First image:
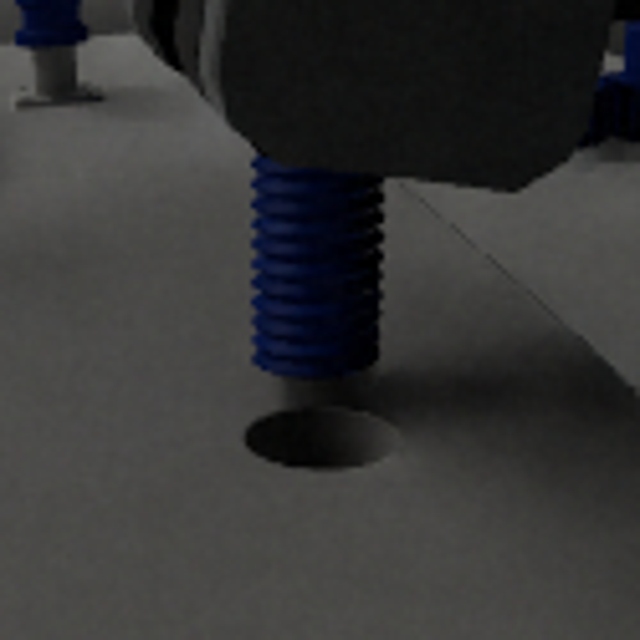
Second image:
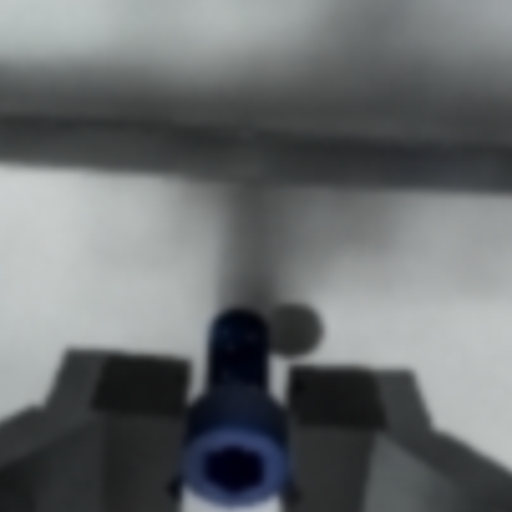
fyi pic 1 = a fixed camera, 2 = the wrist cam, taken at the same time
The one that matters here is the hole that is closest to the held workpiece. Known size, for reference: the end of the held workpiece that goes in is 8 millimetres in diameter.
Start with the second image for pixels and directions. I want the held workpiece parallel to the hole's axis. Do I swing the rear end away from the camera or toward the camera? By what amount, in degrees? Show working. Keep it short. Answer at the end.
If it were straight, the held workpiece would be seen about 35° from end-on
It's seen about 34° from end-on
Its rear end leans 35 - 34 = 1° toward the camera, so its leading end points away from the camera
Final answer: away, 1 deg

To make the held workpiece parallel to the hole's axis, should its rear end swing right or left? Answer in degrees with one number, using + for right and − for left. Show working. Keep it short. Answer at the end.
Leading end at (239, 330)
20 mm back along its center line: (236, 423)
If it were straight, that would be at (238, 425)
The difference has a component of 2.3 px left
At about 8.49 px/mm, that's 2.3 / 8.49 = 0.3 mm
Its rear end leans asin(0.3 / 20) = 1° that way, so its leading end points right
Final answer: +1

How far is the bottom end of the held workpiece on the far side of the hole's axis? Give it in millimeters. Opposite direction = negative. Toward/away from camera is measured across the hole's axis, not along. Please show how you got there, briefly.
The second image: leading end at (239, 330), hole at (291, 331)
The first image: leading end at (315, 358), hole at (322, 435)
Let g be the gap along the axis, d the offset away from the second image's camera, and s the offset to the right in the second image
s ≈ -7.1 mm
In the second image it looks -0.7 mm out along the axis: 0.57 g + 0.82 d + 0.04 s = -0.7
In the first image it looks 5.0 mm out along the axis: 0.91 g - 0.14 d - 0.39 s = 5.0
Solving: g = 2.1 mm, d = -2.0 mm
Final answer: -2.0
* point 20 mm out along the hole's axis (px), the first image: (324, 106)
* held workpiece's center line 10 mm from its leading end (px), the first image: (318, 208)
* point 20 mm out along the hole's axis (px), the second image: (298, 424)
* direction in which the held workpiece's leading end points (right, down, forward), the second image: [0.02, -0.39, 0.92]
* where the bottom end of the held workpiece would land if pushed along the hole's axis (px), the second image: (239, 321)
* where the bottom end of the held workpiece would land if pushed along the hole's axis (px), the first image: (315, 389)
